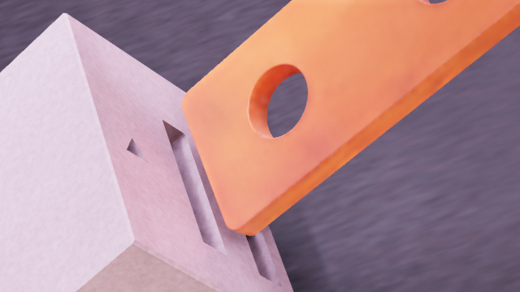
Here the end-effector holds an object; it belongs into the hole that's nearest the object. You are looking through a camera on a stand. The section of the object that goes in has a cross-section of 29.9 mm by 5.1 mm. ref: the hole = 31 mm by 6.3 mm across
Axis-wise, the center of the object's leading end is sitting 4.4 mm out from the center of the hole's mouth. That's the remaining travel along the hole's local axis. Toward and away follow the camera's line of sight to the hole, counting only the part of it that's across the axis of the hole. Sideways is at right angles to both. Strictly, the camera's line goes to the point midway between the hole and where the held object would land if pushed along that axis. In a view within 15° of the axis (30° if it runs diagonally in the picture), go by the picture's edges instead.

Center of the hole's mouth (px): (194, 185)
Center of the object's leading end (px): (212, 170)
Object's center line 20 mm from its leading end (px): (295, 101)
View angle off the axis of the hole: 69°
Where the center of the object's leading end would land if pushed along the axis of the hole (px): (194, 185)
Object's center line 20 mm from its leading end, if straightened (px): (297, 97)
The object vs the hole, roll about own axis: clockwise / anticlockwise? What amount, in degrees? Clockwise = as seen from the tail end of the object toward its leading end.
10° anticlockwise
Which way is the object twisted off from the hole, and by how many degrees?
Counterclockwise, 10°
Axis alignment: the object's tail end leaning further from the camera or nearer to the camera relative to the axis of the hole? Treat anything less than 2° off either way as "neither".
Nearer
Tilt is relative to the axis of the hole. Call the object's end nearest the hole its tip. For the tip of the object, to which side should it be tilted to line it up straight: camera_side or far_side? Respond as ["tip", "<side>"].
["tip", "camera_side"]
